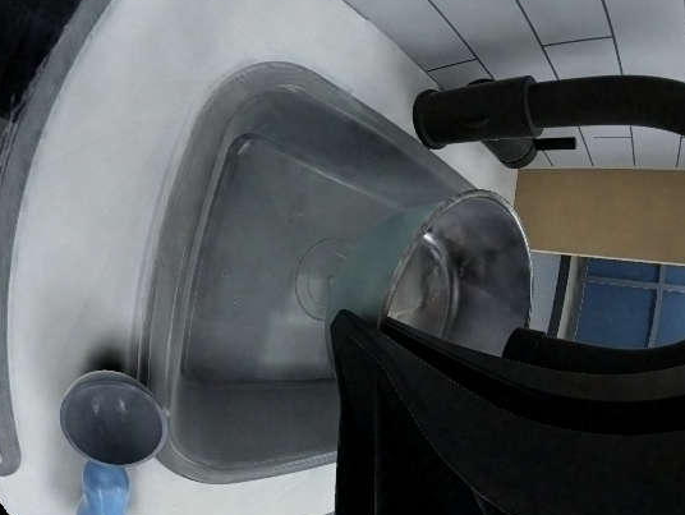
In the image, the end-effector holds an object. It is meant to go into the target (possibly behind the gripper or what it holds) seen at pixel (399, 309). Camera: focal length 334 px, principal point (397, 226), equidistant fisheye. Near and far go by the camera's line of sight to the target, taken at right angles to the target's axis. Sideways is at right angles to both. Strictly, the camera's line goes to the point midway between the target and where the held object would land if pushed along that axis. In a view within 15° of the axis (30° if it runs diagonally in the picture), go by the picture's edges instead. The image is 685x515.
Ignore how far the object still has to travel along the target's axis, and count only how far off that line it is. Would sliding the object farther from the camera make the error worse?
No
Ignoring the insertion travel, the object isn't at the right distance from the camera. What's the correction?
Move it farther from the camera.
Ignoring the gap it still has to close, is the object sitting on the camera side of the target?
Yes
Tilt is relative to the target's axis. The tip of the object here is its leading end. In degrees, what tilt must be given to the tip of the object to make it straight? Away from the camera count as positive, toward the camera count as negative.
-4°
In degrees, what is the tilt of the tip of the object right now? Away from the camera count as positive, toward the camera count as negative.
+4°
